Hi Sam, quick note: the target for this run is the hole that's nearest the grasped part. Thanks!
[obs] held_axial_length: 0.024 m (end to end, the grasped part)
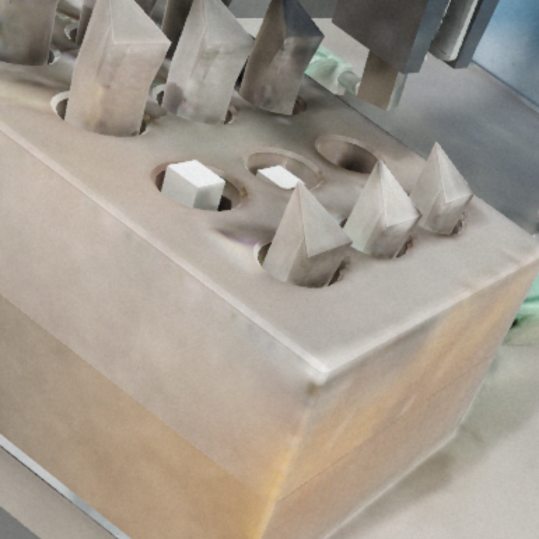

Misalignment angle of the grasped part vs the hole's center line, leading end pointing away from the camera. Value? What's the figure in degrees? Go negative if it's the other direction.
-2

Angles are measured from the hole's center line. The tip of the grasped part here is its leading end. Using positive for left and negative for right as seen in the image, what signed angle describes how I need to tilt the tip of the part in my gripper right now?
3°

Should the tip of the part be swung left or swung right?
It should be swung left.

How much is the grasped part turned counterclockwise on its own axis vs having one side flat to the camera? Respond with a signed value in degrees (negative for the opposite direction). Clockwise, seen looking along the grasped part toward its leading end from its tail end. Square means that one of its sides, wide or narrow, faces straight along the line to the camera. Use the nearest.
-21

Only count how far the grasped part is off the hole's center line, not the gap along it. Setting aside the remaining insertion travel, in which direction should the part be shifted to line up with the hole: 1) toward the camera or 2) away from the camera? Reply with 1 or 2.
1

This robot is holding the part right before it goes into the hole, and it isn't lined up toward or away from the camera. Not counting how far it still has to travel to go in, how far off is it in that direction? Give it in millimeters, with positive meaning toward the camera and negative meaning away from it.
-1.3 mm
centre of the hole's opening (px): (351, 154)
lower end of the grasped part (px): (378, 100)
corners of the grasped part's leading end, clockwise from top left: (356, 96), (371, 90), (400, 104), (386, 111)
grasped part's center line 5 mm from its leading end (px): (385, 76)
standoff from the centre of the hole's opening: 12.0 mm
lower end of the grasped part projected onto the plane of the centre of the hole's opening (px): (359, 153)
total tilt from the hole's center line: 4°
